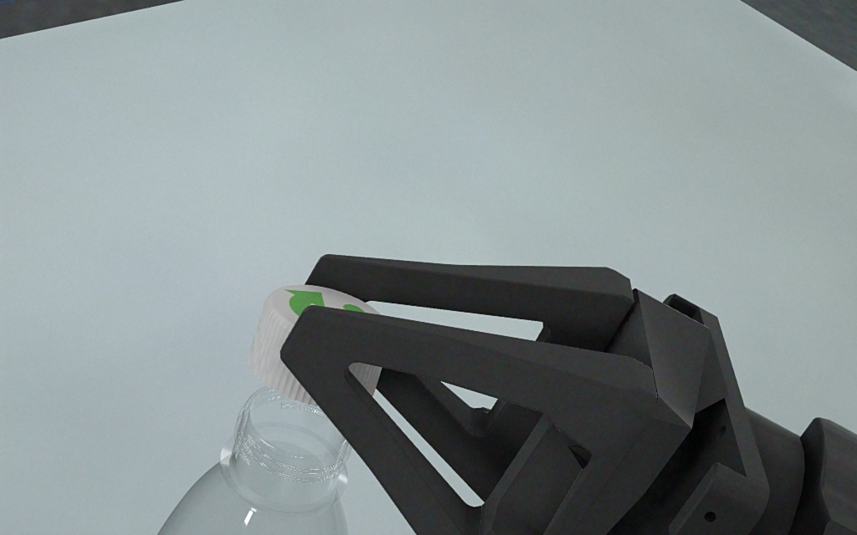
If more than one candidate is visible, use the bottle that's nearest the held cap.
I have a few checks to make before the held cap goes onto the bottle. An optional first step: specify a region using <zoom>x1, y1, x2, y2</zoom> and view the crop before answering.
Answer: <zoom>170, 295, 410, 535</zoom>
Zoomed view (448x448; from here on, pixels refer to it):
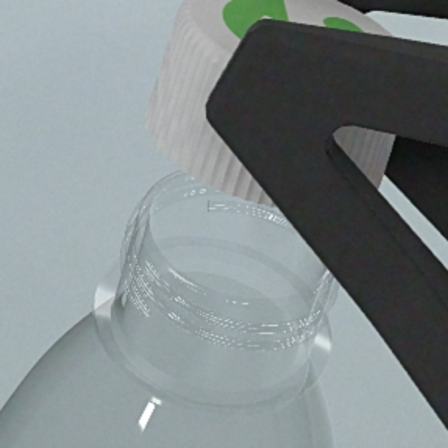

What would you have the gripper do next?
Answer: Swing the held cap's rear end 14 degrees towards the camera, pivoting on its leading end. Move the held cap 0.6 mm towards the camera. Then push it straight on.

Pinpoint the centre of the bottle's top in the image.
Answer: (241, 232)

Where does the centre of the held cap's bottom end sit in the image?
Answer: (263, 148)

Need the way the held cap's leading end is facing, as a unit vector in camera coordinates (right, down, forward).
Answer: [-0.29, 0.89, 0.35]

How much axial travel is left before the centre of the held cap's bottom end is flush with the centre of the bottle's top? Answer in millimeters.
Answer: 14.2 mm

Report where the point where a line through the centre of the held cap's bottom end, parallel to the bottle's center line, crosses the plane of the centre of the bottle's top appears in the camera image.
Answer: (239, 228)
